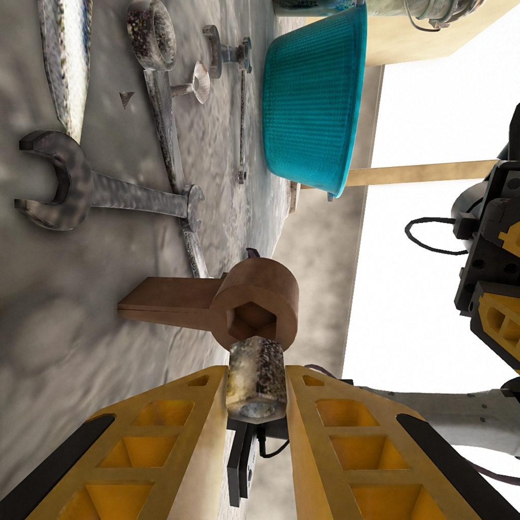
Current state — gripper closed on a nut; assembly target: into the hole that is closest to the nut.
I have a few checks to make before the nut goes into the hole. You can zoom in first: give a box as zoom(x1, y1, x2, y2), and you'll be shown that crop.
zoom(180, 280, 360, 460)
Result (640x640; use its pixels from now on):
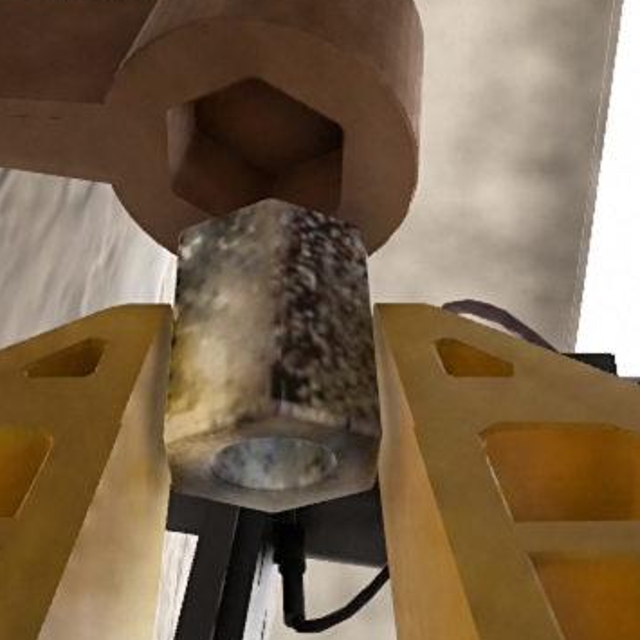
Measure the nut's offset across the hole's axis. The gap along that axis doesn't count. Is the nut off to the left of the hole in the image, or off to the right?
It's off to the right.
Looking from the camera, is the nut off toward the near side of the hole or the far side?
Far side
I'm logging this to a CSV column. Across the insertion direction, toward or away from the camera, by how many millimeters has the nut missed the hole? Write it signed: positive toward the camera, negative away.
-3.4
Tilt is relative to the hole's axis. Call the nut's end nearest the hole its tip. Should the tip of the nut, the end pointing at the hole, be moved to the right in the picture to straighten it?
Yes
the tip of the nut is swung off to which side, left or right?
left
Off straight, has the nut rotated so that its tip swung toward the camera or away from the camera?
Toward the camera
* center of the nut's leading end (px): (272, 259)
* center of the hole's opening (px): (254, 160)
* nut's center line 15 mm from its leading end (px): (273, 418)
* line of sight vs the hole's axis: 39 degrees
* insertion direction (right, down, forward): [0.15, -0.40, 0.90]
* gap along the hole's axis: 9.3 mm
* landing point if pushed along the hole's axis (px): (286, 196)
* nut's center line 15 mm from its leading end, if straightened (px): (242, 387)
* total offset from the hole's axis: 5.4 mm
